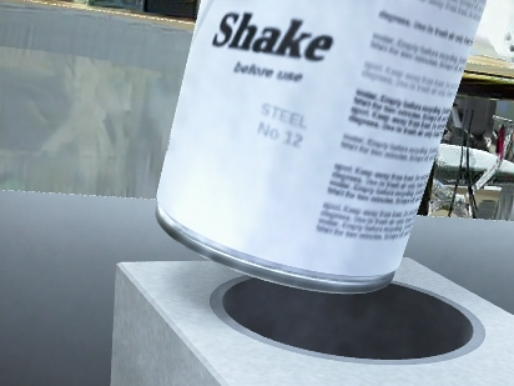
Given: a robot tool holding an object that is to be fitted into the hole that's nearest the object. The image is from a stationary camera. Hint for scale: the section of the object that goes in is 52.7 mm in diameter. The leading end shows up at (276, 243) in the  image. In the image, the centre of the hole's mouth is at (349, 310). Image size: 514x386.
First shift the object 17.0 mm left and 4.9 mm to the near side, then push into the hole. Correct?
No. That move goes the wrong way. Swing the object's back end 9° left, pivoting on its leading end. Shift the object 17.0 mm right and 4.9 mm to the near side. Then guide it straight in.
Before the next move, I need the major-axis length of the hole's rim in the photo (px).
252 px
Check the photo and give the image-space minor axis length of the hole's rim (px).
81 px
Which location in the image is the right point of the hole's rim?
(472, 325)
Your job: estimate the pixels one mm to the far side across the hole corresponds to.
1.5
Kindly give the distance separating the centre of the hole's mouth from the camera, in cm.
18.6 cm
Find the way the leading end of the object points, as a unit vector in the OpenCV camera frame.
[-0.30, 0.90, 0.31]
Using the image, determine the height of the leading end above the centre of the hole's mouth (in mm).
11.5 mm
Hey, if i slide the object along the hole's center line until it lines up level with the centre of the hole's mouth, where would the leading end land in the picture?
(271, 294)
